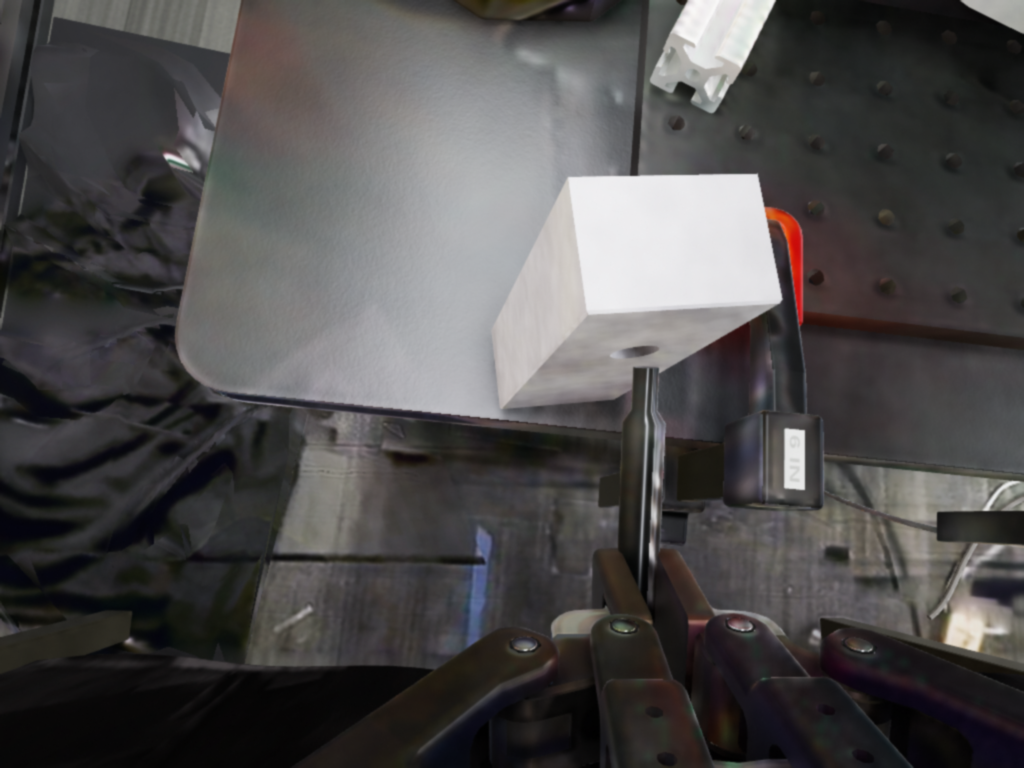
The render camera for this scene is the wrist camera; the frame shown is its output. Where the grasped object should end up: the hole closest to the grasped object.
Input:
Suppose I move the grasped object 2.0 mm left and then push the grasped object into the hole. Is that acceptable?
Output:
Not yet. Tilt the grasped object's tail end 11 degrees right and 15 degrees to the near side, pivoting on its leading end. Then make that move, and push it straight in.

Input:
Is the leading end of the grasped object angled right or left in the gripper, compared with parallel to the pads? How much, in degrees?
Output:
1 degree right

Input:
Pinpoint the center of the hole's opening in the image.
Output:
(634, 352)

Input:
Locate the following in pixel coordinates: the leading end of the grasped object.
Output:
(646, 367)

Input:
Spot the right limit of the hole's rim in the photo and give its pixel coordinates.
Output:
(659, 348)

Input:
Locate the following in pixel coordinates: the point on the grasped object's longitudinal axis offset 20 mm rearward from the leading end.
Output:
(642, 451)

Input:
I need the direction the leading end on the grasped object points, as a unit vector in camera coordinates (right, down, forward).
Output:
[0.02, -0.99, -0.10]

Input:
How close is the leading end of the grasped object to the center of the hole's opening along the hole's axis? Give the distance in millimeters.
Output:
4.0 mm

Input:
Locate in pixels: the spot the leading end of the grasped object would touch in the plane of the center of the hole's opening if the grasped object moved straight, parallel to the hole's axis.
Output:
(643, 350)

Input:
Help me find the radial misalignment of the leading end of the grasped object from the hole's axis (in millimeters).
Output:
2.1
